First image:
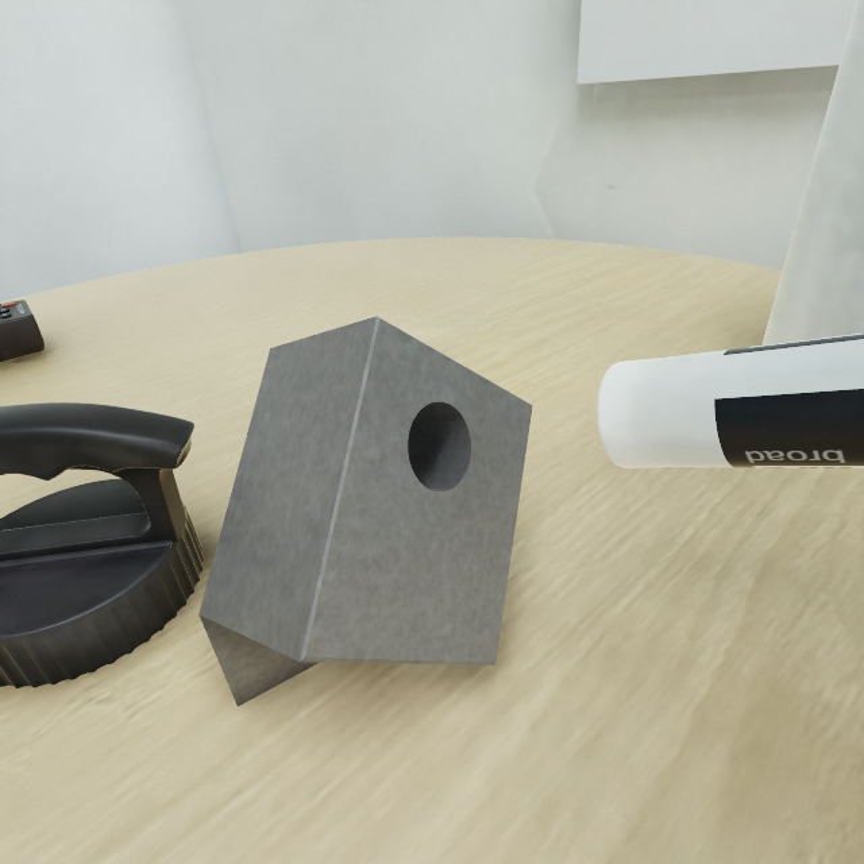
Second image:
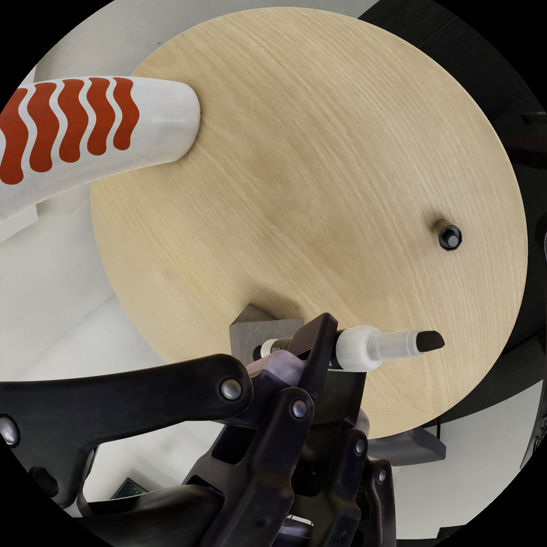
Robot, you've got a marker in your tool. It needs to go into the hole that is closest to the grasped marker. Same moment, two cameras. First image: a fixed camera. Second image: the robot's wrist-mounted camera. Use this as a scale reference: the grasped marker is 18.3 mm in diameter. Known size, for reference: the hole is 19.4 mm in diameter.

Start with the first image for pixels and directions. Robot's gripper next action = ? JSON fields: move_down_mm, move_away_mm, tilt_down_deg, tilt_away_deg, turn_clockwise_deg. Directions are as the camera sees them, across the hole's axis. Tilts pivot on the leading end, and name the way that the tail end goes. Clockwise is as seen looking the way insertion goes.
{"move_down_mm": 4.3, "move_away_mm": -5.6, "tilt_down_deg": 0, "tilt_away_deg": 0, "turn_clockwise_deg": 0}
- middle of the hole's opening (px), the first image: (441, 446)
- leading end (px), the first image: (622, 415)
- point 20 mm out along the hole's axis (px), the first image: (517, 444)
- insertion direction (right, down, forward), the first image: [-0.70, 0.04, 0.71]
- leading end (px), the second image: (272, 352)
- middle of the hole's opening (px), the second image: (263, 355)
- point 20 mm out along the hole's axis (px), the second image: (271, 355)
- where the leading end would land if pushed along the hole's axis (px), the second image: (256, 351)
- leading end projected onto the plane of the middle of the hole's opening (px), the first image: (457, 426)
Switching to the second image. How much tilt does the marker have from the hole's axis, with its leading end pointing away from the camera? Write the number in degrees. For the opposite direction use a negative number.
0
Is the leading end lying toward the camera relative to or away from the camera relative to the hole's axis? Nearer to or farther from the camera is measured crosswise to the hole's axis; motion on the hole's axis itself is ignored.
toward
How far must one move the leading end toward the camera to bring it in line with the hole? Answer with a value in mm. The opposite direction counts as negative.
-6
